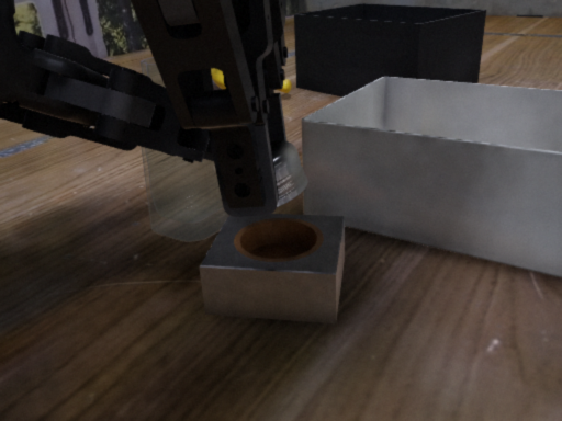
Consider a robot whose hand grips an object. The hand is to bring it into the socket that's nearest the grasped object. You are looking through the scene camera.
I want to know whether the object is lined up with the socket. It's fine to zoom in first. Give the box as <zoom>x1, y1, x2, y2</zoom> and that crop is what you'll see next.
<zoom>220, 130, 360, 270</zoom>
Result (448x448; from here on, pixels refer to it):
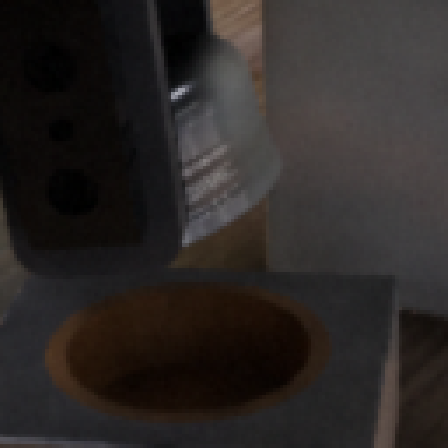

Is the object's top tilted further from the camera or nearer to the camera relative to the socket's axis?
further
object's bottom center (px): (169, 206)
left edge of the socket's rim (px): (65, 353)
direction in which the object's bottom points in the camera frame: [0.37, 0.85, 0.37]
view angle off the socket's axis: 61°
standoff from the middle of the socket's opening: 21.9 mm
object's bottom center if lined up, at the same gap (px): (181, 207)
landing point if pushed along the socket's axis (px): (177, 345)
